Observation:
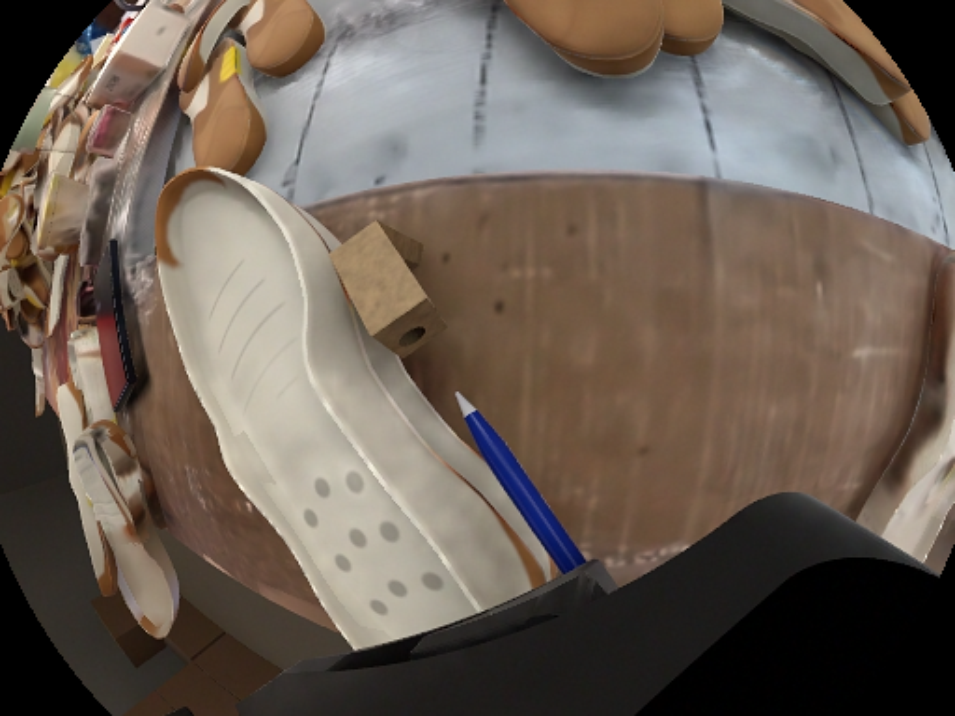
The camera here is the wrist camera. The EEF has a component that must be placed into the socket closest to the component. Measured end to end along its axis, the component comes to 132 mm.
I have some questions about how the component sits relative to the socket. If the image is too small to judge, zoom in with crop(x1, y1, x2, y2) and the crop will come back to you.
crop(360, 260, 580, 480)
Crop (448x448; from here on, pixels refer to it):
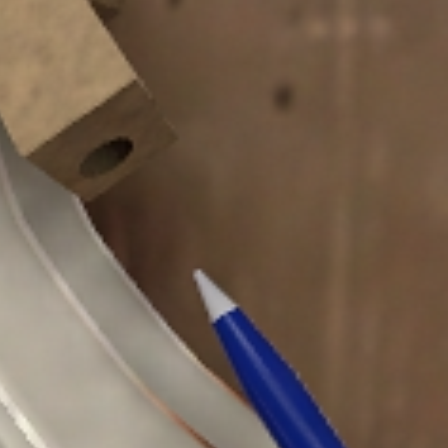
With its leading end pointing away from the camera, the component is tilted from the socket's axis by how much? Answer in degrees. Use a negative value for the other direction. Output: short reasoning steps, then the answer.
If it were straight, the component would be seen about 75° from end-on
It's seen about 75° from end-on
Its tail end leans 75 - 75 = 0°
Answer: 0
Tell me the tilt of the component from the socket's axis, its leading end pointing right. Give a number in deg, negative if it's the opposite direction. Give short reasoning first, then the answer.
Leading end at (196, 271)
20 mm back along its center line: (271, 385)
If it were straight, that would be at (271, 385)
The difference has a component of 0.1 px left
At about 7.06 px/mm, that's 0.1 / 7.06 = 0.0 mm
Its tail end leans asin(0.0 / 20) = 0° that way
Answer: 0
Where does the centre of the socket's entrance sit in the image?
(106, 158)
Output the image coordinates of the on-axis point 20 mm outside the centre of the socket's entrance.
(169, 259)
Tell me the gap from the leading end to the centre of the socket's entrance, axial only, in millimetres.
24.5 mm
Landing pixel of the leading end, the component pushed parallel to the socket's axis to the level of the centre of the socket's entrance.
(116, 145)
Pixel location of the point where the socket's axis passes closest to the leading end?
(184, 283)
